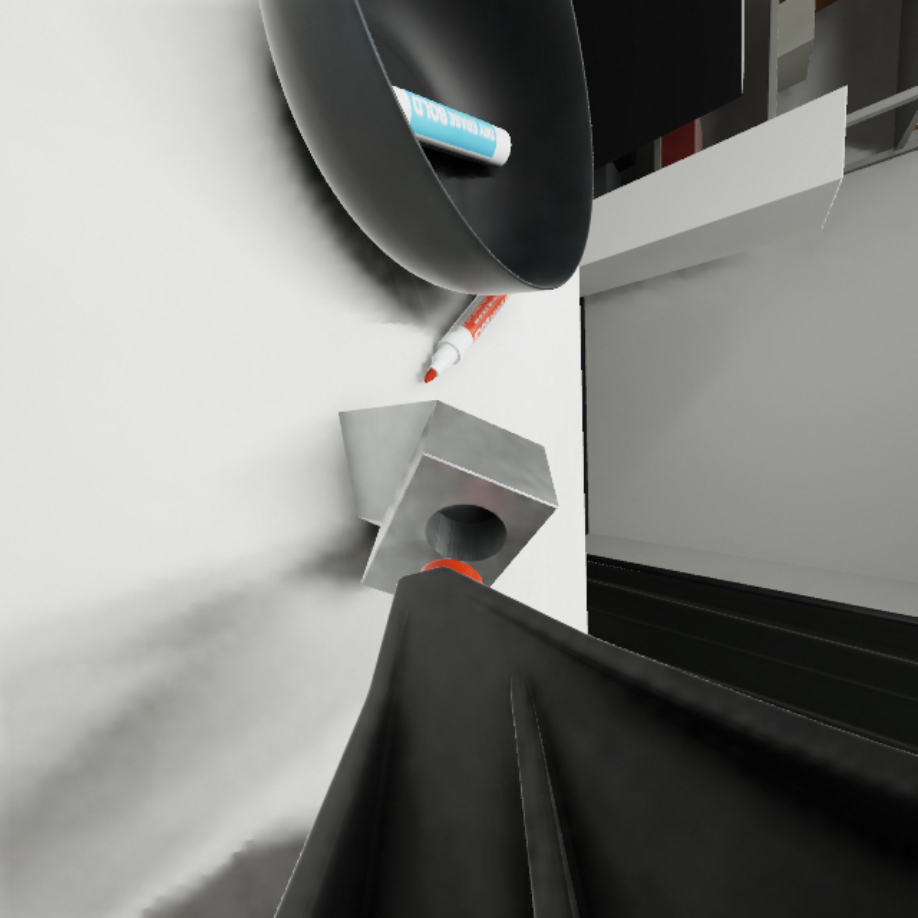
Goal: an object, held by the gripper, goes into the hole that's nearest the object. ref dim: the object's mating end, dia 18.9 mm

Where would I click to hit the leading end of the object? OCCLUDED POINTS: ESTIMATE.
(451, 581)
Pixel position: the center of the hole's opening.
(465, 534)
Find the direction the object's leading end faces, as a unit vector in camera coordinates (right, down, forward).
[0.17, -0.51, 0.84]
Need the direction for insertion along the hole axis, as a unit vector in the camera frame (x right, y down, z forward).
[0.07, -0.57, 0.82]
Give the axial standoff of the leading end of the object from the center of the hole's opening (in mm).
18
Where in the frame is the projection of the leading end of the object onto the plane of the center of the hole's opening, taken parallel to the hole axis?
(456, 531)
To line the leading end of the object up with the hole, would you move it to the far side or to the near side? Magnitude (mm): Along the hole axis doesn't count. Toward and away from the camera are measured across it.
1 mm to the far side
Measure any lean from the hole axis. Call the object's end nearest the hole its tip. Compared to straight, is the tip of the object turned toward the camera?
No
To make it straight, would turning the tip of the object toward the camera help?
Yes
